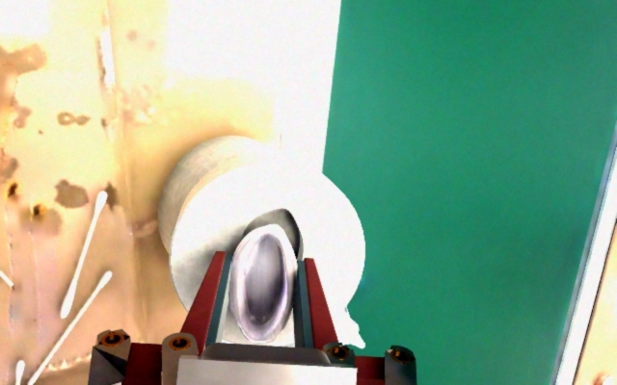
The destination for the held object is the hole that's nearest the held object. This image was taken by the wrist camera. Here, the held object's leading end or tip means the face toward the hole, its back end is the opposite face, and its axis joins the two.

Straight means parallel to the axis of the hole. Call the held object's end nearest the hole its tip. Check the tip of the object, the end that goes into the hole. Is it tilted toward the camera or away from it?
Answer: Away from it
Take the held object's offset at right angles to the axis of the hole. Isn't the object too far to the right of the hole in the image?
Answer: No
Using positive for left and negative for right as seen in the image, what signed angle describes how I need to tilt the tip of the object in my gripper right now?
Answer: 4°
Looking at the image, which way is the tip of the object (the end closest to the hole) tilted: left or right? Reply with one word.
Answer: right
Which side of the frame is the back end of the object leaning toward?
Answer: Left
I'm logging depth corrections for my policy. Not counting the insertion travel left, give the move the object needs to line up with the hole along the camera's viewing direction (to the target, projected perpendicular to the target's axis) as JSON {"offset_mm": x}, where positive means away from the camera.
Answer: {"offset_mm": -5}
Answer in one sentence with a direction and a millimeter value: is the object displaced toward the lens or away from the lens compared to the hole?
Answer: It is displaced 5 mm away from the lens.
